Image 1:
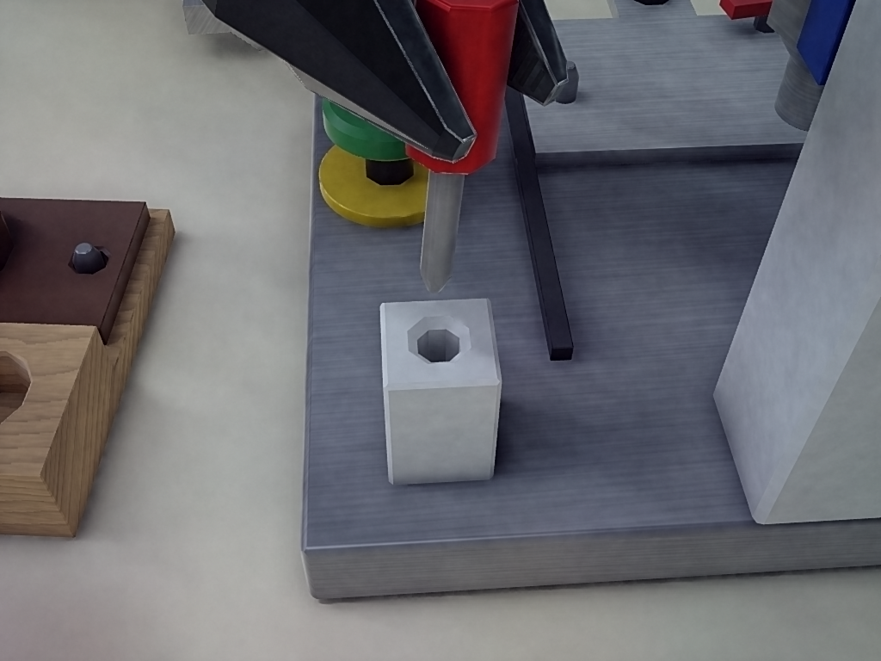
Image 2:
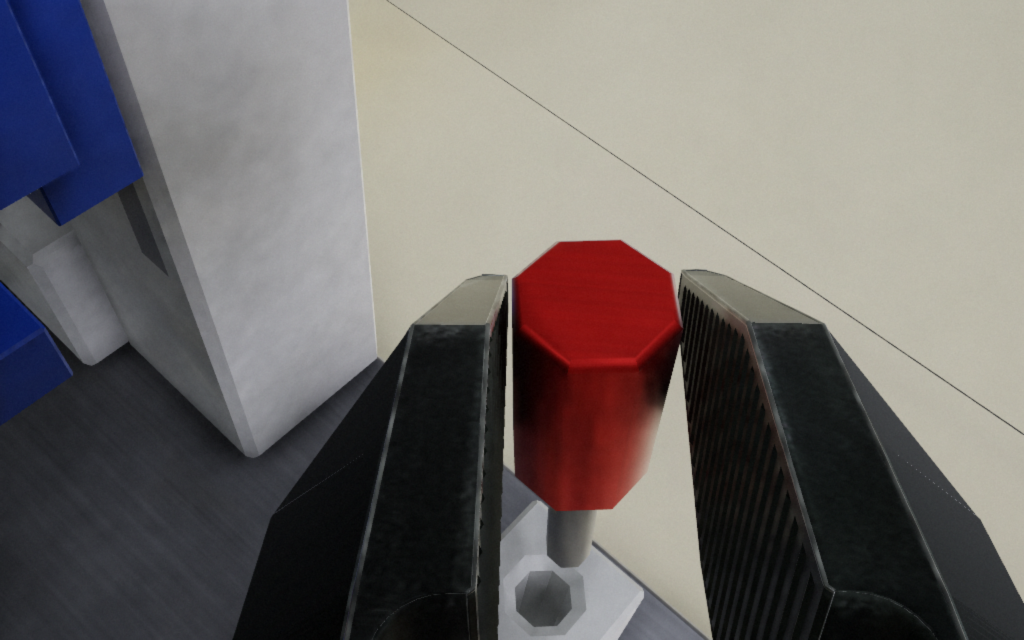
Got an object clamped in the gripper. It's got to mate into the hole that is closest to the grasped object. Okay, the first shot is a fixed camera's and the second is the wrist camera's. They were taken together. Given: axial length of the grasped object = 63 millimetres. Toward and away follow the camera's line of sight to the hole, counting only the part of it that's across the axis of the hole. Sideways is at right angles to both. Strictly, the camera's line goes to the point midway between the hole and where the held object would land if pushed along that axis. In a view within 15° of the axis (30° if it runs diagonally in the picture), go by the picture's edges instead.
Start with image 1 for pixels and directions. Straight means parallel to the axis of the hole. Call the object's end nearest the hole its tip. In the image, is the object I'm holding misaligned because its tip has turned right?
No

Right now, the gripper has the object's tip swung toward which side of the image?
Left

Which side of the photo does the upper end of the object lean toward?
The right.

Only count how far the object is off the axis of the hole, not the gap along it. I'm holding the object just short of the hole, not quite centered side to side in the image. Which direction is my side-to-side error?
Leftward.

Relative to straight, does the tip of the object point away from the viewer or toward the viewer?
toward

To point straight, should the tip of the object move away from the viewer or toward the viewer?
away

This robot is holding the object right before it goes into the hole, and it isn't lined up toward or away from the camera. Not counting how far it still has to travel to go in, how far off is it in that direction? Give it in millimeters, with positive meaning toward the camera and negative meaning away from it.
+1.0 mm
